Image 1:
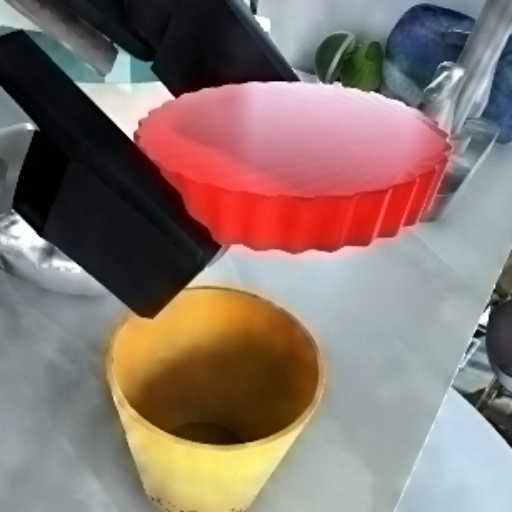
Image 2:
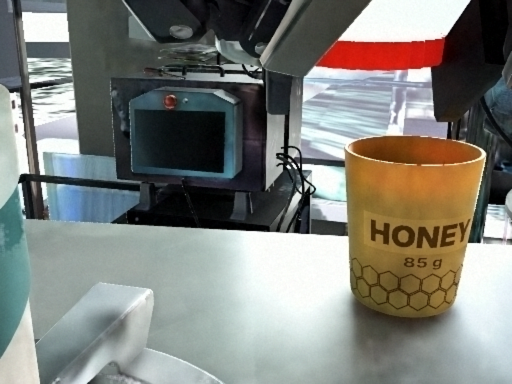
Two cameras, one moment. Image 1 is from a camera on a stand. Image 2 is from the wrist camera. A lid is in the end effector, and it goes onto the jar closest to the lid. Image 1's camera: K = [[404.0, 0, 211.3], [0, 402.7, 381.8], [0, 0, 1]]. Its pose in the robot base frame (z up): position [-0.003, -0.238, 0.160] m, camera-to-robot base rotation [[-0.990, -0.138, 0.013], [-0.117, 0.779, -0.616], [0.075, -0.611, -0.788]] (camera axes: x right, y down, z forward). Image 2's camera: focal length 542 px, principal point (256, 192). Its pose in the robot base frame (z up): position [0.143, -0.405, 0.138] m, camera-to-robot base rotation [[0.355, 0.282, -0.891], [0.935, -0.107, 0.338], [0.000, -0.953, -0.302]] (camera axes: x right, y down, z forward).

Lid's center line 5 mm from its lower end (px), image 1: (285, 144)
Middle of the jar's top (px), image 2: (413, 148)
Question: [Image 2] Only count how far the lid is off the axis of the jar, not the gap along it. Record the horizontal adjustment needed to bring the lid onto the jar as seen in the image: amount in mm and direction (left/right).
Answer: 18.8 mm right
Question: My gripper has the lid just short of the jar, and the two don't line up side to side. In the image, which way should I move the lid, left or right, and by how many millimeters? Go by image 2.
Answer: Right, 18.8 mm
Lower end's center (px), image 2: (359, 57)
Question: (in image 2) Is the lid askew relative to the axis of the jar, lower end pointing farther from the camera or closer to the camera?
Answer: Farther
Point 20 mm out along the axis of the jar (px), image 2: (418, 86)
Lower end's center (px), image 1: (281, 174)
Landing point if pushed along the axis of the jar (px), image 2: (354, 147)
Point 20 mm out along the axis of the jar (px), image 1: (227, 275)
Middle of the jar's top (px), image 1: (217, 354)
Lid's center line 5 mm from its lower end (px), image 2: (361, 40)
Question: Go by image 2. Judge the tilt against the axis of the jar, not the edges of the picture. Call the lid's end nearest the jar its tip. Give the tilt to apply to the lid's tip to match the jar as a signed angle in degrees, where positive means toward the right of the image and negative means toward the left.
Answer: +2.0°
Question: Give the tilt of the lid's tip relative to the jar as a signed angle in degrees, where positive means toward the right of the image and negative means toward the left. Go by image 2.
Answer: -2.0°
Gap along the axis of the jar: 29.3 mm
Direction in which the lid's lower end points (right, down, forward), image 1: [0.01, 0.64, 0.77]
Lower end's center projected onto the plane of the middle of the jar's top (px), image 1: (255, 301)
